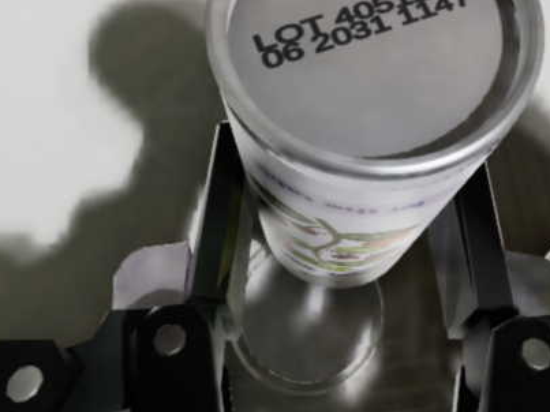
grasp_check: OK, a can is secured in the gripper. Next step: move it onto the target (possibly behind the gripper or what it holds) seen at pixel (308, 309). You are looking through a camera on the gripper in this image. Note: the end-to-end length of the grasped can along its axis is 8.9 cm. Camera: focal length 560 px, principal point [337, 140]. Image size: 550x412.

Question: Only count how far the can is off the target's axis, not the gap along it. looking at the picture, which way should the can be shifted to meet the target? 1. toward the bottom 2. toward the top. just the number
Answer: 1
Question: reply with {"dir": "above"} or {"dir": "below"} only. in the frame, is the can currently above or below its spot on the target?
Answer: {"dir": "above"}
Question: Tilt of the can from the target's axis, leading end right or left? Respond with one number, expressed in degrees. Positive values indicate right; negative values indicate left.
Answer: 6
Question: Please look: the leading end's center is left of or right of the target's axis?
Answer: Right
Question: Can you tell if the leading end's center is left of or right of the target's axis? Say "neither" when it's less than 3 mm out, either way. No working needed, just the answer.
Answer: Right
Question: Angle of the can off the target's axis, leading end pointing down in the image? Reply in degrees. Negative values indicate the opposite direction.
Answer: 1
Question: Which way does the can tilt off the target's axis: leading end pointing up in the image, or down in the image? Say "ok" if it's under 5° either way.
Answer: ok
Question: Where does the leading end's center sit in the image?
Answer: [337, 210]
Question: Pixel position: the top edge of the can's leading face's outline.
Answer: [337, 140]
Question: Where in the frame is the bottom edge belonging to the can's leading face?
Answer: [337, 288]
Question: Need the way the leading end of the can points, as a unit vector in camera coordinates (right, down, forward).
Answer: [-0.05, 0.37, 0.93]
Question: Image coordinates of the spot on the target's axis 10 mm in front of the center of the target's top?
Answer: [313, 306]
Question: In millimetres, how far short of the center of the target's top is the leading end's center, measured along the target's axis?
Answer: Can't tell exactly when looking along the axis: roughly 0 to 11 mm. A side view would settle it.
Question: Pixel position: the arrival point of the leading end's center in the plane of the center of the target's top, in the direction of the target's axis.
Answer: [336, 213]
